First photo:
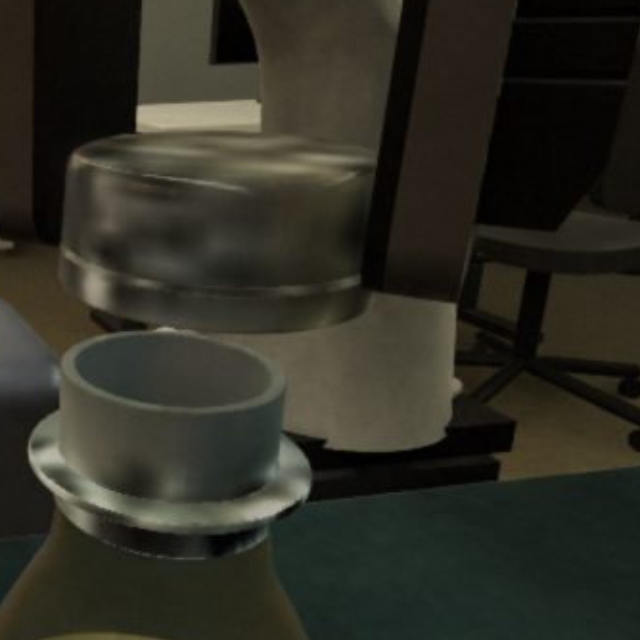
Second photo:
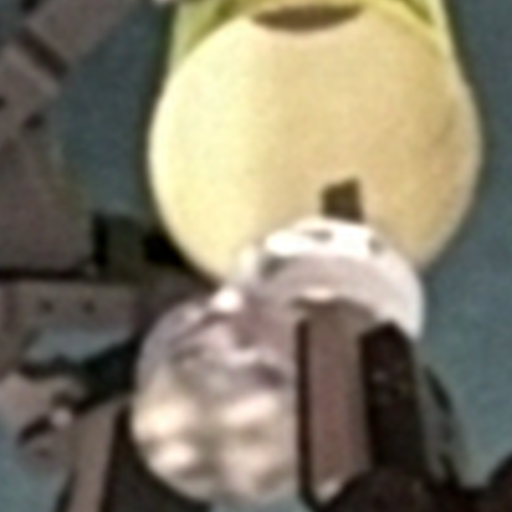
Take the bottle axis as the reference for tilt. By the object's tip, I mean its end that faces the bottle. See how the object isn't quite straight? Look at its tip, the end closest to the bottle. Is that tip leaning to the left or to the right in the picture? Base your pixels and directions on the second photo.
Right

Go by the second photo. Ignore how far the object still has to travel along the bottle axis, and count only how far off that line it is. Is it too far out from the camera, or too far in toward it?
Too far in toward the camera, 6.8 mm.

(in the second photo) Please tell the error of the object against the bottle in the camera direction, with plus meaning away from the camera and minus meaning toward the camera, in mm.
-6.8 mm

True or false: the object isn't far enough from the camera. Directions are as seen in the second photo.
True

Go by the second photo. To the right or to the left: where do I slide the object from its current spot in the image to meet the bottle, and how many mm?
To the right, 11.8 mm
